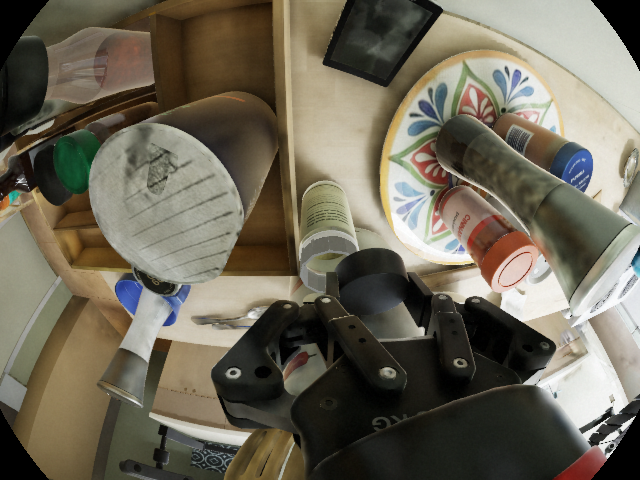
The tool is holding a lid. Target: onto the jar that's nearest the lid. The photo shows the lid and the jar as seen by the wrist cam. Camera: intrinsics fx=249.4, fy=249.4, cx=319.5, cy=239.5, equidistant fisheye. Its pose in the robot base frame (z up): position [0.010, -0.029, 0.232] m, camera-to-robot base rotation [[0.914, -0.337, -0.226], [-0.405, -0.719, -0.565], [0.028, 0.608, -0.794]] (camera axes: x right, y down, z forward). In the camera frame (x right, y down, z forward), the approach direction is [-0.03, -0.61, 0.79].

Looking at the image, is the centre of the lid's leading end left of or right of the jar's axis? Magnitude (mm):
26 mm right

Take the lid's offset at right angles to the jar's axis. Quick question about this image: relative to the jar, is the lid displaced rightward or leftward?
It's displaced rightward.

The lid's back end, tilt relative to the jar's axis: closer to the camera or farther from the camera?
Farther

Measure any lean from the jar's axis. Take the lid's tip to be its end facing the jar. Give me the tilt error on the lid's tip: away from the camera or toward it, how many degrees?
Toward the camera, 5.5°

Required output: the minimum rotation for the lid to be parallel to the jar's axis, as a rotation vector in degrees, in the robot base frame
[-5, 2, 0]

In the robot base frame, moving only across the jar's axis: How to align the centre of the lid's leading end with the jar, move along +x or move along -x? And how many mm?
25 mm -x

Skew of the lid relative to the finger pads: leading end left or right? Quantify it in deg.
2.3° left

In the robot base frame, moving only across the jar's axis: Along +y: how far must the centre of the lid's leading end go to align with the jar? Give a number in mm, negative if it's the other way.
6

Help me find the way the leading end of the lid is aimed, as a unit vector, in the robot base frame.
[0.04, 0.09, -1.00]

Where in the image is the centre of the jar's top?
[331, 274]

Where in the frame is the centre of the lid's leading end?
[369, 273]

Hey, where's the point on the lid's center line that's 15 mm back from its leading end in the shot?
[372, 290]

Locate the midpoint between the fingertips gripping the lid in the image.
[369, 284]

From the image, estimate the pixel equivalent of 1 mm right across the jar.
1.4

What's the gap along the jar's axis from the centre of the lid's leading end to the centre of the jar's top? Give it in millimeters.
5 mm

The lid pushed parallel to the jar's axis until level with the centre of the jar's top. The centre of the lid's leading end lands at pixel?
[367, 268]

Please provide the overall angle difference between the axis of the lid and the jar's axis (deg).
5.7
